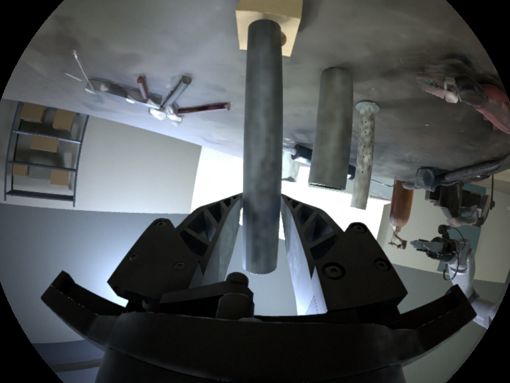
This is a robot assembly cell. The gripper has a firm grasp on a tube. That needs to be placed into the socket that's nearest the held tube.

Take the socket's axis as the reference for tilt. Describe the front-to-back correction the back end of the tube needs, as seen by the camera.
Leaning toward the camera
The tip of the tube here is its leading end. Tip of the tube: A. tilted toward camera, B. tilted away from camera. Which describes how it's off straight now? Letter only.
A
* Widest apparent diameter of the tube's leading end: 33 px
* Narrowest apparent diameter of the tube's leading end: 19 px
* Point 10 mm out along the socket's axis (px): (269, 46)
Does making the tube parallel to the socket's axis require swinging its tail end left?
Yes
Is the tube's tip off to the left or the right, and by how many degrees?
The left, 10°
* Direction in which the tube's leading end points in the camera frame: [0.02, -0.99, -0.14]
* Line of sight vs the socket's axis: 45°
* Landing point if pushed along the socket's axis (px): (267, 19)
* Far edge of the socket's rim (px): (268, 47)
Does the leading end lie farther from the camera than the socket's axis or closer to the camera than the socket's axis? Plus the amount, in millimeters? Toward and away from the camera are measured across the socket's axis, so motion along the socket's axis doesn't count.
19 mm closer
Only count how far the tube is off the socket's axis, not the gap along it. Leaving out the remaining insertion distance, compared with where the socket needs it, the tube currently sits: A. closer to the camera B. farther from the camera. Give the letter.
A
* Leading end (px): (264, 29)
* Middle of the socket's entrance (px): (271, 38)
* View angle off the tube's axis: 48°
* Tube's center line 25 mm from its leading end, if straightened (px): (258, 53)
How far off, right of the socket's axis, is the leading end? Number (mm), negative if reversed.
-6
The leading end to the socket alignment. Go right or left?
Right
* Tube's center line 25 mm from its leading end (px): (264, 56)
